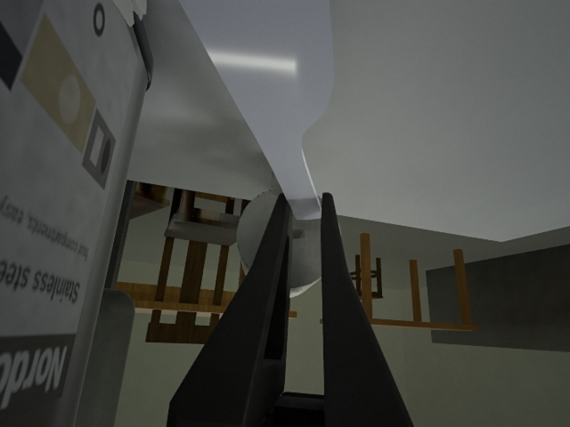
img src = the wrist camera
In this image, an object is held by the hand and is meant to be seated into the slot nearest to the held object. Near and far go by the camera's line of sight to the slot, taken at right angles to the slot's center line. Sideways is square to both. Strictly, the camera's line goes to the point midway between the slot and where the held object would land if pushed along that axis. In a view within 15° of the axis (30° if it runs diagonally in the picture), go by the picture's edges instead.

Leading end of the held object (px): (309, 217)
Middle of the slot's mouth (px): (289, 234)
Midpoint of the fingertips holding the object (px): (306, 197)
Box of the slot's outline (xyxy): [274, 228, 304, 239]
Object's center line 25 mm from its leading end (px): (305, 203)
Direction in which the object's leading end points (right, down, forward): [0.13, 0.23, 0.96]
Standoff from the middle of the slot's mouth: 7.6 mm
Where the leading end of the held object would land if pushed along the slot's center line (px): (307, 222)
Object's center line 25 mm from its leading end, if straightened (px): (318, 197)
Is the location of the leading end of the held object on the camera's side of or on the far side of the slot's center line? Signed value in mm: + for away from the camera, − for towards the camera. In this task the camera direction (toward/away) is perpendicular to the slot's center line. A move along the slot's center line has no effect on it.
+8.9
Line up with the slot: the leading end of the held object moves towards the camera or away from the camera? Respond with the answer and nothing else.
Towards
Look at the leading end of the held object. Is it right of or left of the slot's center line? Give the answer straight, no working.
Right
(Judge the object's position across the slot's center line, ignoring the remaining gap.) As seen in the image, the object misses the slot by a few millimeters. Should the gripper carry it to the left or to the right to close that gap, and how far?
To the left, 5.8 mm
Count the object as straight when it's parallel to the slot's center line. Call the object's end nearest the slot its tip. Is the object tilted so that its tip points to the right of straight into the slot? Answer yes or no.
yes
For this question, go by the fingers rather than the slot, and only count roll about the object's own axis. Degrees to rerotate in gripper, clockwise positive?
+5°
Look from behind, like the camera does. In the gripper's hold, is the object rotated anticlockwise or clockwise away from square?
It's rotated anticlockwise by 5 degrees.
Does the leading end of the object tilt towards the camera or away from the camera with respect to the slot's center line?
Away
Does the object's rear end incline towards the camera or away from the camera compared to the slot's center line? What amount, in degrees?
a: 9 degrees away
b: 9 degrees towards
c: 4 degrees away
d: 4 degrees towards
b
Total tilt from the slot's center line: 13 degrees
